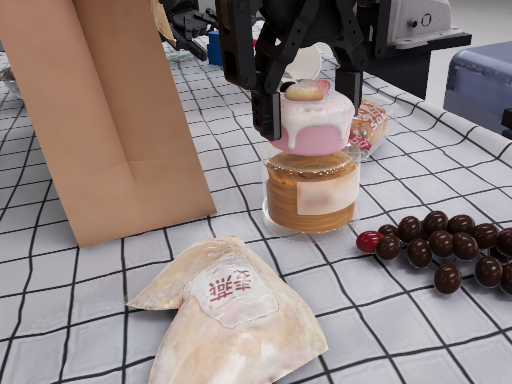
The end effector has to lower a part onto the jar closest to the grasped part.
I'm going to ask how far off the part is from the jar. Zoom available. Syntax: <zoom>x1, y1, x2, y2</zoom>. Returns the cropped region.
<zoom>200, 10, 400, 210</zoom>
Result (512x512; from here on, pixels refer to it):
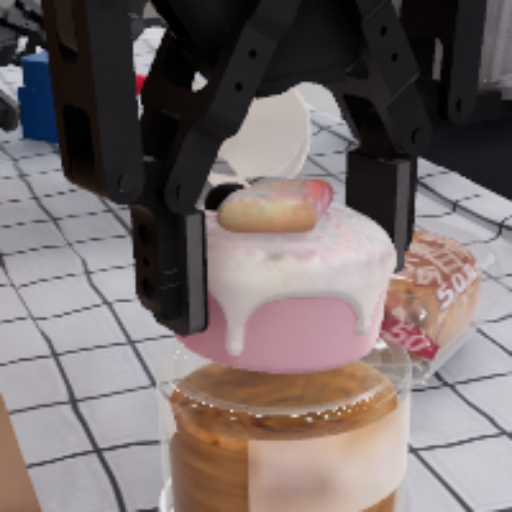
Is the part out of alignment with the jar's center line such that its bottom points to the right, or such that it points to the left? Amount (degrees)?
Left, 5°
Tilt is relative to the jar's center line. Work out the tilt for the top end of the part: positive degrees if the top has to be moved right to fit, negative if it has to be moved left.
-5°
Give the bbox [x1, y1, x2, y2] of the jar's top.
[157, 308, 410, 418]
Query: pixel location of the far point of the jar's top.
(280, 308)
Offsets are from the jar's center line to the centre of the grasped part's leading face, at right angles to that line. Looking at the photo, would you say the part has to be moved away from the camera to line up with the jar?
No
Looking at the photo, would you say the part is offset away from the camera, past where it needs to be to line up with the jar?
Yes
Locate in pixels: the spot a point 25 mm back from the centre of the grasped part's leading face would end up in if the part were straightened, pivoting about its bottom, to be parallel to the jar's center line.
(273, 261)
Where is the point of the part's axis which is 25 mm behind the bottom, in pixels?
(280, 260)
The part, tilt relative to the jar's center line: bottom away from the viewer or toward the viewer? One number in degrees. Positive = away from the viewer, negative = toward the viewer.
-3
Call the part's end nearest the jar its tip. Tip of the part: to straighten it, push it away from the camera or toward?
Away
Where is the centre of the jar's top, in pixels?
(281, 358)
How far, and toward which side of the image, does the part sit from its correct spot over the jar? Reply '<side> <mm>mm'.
left 2.2mm
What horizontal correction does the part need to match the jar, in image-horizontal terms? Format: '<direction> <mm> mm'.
right 2.2 mm
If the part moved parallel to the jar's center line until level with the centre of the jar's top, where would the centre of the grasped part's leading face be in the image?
(274, 353)
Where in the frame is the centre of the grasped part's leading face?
(274, 335)
